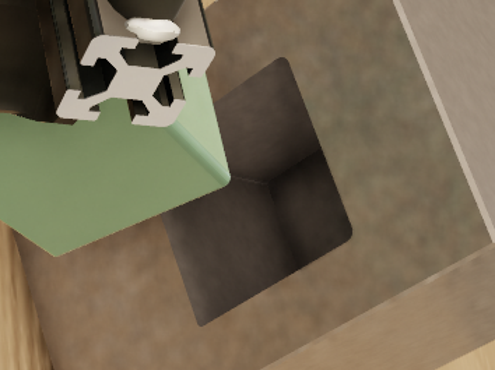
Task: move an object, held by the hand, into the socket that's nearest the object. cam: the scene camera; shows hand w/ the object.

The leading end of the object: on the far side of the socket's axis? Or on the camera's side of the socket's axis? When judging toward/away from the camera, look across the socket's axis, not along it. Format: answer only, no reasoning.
far side

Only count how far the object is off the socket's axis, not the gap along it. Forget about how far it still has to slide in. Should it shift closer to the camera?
Yes

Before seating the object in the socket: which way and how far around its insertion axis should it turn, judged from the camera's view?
counterclockwise 2°

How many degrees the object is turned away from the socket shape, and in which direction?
2° clockwise

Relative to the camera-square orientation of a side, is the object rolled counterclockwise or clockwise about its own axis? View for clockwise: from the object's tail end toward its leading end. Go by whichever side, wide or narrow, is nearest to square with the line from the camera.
clockwise

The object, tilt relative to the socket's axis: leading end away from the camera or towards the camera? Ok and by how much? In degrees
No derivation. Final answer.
away, 8 degrees

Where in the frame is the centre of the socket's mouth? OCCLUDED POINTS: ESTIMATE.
[241, 193]

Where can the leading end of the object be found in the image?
[126, 138]

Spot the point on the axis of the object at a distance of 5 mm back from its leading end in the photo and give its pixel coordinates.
[110, 124]

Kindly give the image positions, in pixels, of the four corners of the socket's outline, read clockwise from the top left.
[140, 154], [285, 52], [355, 236], [198, 328]

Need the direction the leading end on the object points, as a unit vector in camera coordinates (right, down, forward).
[0.40, 0.31, 0.86]

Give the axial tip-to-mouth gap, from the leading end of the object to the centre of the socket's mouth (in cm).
2.03 cm

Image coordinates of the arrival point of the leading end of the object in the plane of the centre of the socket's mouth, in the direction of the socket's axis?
[210, 158]

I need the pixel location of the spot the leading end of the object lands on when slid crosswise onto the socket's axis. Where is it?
[158, 175]

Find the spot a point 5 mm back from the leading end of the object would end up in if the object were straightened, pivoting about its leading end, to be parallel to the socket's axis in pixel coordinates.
[103, 133]
